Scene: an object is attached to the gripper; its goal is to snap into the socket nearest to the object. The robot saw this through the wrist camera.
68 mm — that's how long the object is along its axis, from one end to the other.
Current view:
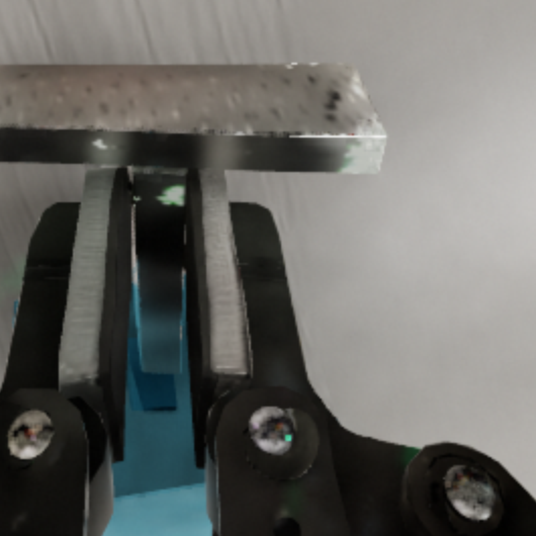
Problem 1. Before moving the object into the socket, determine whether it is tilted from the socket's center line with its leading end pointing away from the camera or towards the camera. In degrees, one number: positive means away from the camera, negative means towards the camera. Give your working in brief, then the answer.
If it were straight, the object would be seen about 27° from end-on
It's seen about 29° from end-on
Its tail end leans 29 - 27 = 2° away from the camera, so its leading end points towards the camera
Final answer: -2
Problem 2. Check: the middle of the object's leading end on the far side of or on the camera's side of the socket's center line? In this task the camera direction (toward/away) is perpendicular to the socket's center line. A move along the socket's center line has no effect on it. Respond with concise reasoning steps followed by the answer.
Leading end at (157, 342), socket at (149, 373)
Gap along the axis ≈ 7.1 mm
Pushed straight in, it lands at (161, 358)
Its miss has a component of 10.9 px away from the camera
Scale that way ≈ 4.82 px/mm
Offset = 10.9 / 4.82 = 2.3 mm
Final answer: far side
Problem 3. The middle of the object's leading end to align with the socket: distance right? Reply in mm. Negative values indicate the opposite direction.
-3.1
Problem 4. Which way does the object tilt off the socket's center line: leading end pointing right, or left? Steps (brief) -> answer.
Leading end at (157, 342)
50 mm back along its center line: (154, 177)
If it were straight, that would be at (124, 190)
The difference has a component of 32.7 px right
At about 6.43 px/mm, that's 32.7 / 6.43 = 5.1 mm
Its tail end leans asin(5.1 / 50) = 6° that way, so its leading end points left
Final answer: left
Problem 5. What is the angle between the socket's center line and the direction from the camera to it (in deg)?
25°
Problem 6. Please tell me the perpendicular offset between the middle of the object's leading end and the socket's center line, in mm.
3.8 mm
